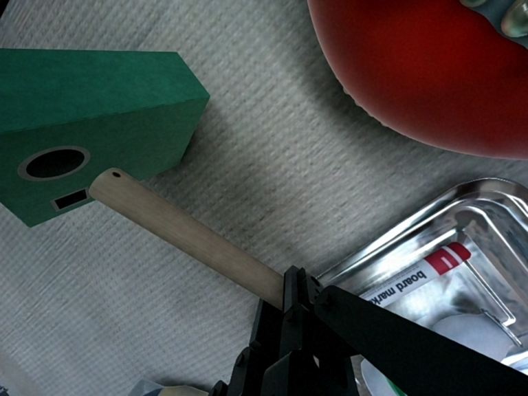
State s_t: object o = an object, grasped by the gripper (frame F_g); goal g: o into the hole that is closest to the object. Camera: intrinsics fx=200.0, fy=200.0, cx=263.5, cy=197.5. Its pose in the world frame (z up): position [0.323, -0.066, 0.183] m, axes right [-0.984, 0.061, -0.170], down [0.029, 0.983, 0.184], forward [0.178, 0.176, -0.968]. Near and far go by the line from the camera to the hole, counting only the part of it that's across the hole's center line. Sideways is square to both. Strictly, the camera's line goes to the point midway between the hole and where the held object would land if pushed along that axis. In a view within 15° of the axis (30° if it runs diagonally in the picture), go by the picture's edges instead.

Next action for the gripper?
Tilt the object's rear end 19° to the left, pivoting on its leading end. Shift the object 9.6 mm to the left and 10.4 mm away from the viewer. Then slide it straight in.

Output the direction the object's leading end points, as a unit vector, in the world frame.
[0.70, -0.66, 0.26]

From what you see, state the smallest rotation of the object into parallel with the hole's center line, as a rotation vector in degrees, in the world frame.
[12, 9, -12]

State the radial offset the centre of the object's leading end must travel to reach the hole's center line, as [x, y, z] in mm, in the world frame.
[11.7, 8.1, -0.2]
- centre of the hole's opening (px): [57, 163]
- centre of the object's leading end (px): [102, 180]
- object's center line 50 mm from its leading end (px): [195, 238]
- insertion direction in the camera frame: [-0.61, -0.79, -0.04]
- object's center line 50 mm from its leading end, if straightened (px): [170, 264]
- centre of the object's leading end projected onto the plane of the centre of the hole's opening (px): [73, 144]
